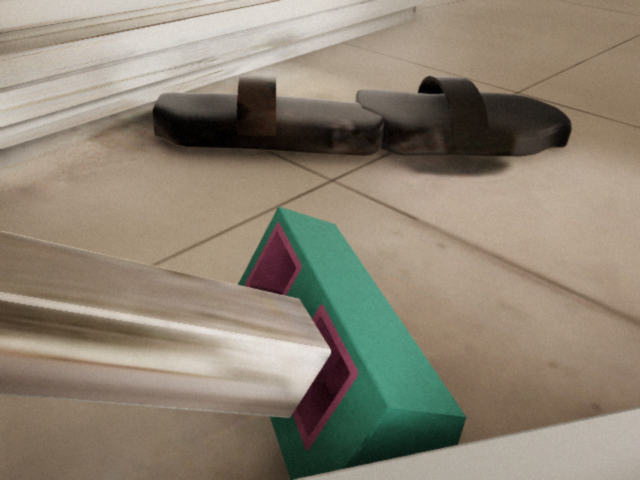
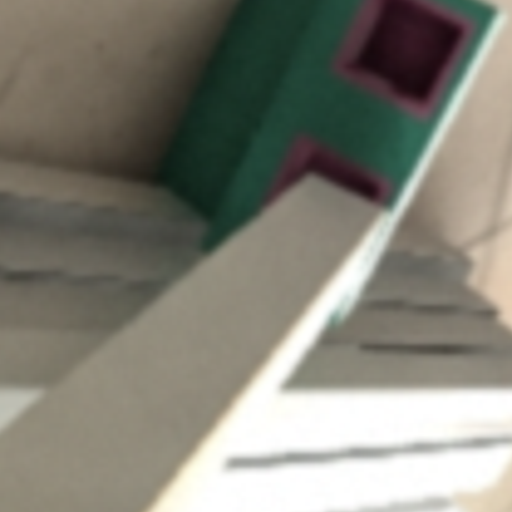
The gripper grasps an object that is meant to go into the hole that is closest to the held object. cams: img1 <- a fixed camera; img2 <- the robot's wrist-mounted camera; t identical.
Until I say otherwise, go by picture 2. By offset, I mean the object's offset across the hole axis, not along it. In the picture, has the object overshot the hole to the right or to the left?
It has overshot to the right.
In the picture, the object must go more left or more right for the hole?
More left
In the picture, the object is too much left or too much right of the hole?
Too much right
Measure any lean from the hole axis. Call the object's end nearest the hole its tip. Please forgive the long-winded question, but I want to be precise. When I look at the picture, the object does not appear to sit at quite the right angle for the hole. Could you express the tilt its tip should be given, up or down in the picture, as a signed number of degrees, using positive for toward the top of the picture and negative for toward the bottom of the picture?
-4.4°
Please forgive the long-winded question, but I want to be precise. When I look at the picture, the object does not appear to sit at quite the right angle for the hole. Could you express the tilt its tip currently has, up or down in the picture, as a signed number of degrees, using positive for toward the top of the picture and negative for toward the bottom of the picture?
+4.4°
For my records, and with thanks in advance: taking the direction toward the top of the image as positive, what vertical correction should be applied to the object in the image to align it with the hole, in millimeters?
+4.5 mm
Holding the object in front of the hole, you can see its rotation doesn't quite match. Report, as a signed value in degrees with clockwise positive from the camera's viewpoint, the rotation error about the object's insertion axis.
-2.2 degrees
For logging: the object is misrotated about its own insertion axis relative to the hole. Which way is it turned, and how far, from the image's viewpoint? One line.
counterclockwise 2.2 degrees
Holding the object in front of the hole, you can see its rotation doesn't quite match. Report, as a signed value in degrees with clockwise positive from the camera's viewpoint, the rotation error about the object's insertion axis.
-2.2 degrees
